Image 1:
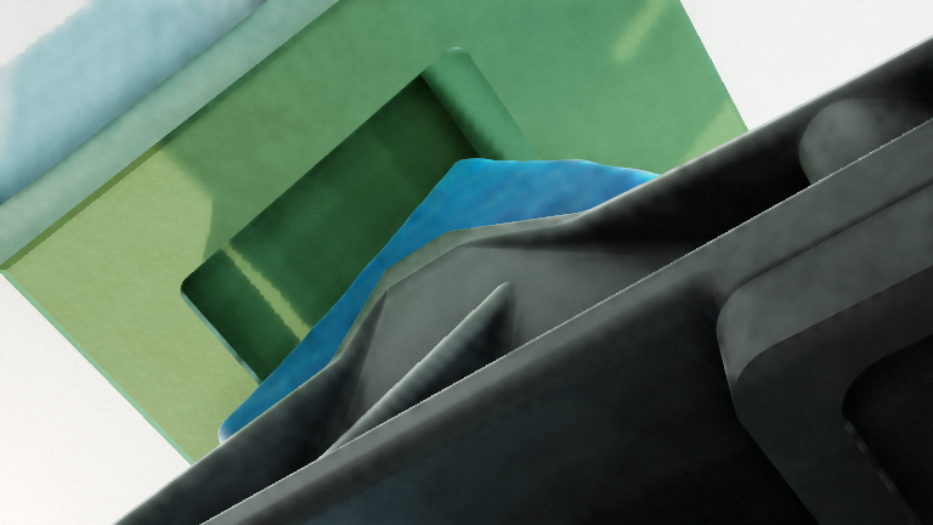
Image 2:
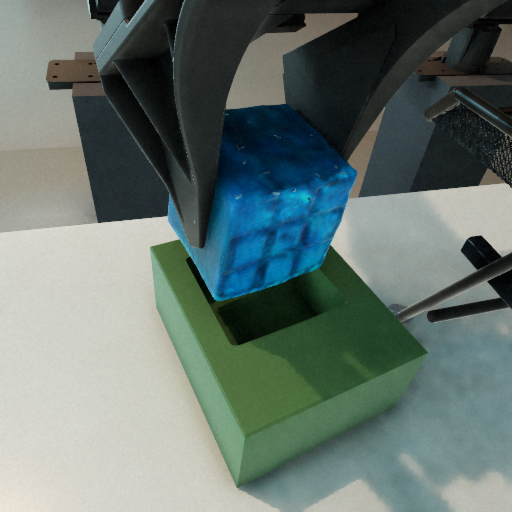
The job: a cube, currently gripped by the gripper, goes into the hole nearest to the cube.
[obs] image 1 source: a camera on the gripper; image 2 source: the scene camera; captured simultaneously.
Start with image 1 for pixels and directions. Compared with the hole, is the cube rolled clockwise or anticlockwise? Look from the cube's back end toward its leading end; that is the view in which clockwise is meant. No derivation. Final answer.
anticlockwise

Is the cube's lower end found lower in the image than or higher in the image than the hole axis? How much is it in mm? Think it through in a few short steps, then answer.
Leading end at (460, 411), hole at (431, 302)
Gap along the axis ≈ 20.4 mm
Pushed straight in, it lands at (413, 373)
Its miss has a component of 68.6 px toward the bottom of the picture
Scale that way ≈ 5.38 px/mm
Offset = 68.6 / 5.38 = 12.8 mm
Final answer: lower, 12.8 mm

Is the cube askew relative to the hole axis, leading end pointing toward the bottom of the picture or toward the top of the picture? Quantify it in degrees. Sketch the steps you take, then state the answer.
Leading end at (460, 411)
10 mm back along its center line: (490, 426)
If it were straight, that would be at (487, 433)
The difference has a component of 6.6 px toward the top of the picture
At about 6.15 px/mm, that's 6.6 / 6.15 = 1.1 mm
Its back end leans asin(1.1 / 10) = 6° that way, so its leading end points toward the bottom of the picture
Final answer: down, 6°
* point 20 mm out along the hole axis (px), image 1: (479, 332)
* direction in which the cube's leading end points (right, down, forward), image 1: [-0.47, -0.09, 0.88]
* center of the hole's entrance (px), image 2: (264, 280)
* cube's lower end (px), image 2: (244, 243)
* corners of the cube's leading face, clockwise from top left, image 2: (166, 219), (265, 195), (323, 268), (216, 306)
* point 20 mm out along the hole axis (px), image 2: (268, 253)
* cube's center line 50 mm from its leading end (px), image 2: (263, 164)
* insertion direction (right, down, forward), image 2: [-0.09, 0.73, 0.68]
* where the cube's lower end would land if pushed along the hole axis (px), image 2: (241, 272)

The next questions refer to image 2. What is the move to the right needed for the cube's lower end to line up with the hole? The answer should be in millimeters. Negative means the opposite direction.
12.5

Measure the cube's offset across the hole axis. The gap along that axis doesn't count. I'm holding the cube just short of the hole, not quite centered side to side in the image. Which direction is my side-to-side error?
Leftward.
